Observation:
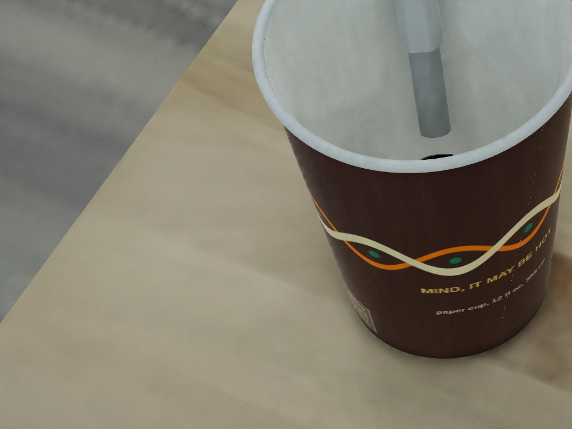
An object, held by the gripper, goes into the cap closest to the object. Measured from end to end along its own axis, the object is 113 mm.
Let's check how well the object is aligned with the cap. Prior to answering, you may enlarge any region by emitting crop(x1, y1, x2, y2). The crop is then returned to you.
crop(360, 10, 540, 190)
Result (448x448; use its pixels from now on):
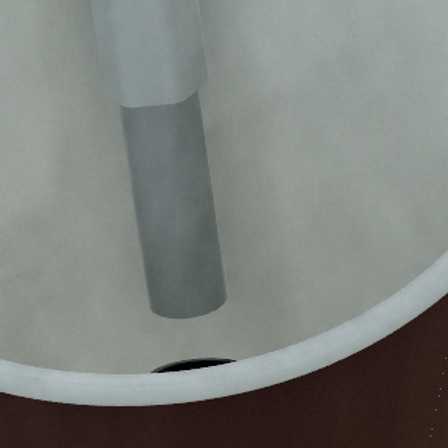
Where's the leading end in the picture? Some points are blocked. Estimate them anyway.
(188, 299)
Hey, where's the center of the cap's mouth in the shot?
(199, 375)
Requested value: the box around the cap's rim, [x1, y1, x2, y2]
[153, 360, 244, 391]
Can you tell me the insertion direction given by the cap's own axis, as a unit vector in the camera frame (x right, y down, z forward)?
[0.10, 0.93, 0.34]
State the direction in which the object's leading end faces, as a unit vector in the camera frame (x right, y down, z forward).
[0.16, 0.86, 0.49]
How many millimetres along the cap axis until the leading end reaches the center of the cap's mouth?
8 mm
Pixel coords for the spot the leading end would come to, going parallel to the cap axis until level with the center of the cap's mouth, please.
(193, 370)
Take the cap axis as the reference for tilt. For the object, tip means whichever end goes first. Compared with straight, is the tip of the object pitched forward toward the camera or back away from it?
The tip is pitched back away from the camera.
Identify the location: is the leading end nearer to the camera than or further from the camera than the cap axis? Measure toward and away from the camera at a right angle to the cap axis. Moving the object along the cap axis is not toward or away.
Further
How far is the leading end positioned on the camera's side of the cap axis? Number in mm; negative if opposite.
-2
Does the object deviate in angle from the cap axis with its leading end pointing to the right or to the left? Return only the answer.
Right
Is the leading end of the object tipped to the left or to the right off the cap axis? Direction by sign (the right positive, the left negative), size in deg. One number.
3
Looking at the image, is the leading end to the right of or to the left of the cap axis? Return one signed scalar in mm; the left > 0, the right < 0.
1
